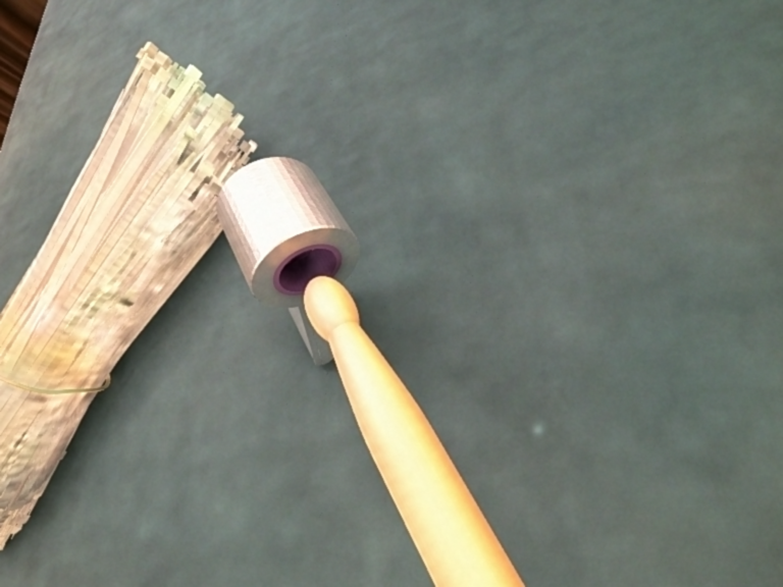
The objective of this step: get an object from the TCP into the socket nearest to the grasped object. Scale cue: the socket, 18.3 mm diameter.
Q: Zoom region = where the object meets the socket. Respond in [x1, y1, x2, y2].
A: [210, 210, 430, 430]
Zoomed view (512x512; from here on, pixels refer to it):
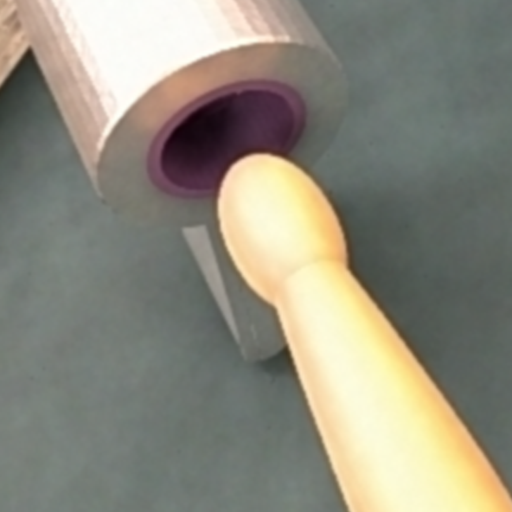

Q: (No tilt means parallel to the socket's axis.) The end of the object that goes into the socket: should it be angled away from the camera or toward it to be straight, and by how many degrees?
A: Toward the camera, 2.5°

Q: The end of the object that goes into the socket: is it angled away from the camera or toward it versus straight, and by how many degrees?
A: Away from the camera, 2.5°

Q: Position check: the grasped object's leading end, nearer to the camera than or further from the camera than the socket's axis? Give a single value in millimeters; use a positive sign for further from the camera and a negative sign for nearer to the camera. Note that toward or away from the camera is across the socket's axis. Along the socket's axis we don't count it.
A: +0.3

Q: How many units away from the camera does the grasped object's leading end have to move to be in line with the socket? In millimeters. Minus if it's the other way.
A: -0.3

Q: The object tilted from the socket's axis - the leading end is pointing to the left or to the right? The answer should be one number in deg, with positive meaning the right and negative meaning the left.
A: +0.6

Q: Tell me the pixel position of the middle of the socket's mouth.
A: x=229, y=141

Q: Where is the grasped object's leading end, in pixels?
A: x=246, y=165

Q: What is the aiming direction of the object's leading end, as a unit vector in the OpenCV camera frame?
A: [-0.47, -0.73, 0.50]

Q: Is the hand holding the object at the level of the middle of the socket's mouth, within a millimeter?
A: No

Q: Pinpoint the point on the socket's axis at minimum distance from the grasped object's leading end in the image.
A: x=242, y=166

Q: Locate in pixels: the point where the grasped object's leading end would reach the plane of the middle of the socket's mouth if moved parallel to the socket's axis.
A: x=232, y=141

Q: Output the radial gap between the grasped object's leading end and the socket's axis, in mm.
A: 0.5
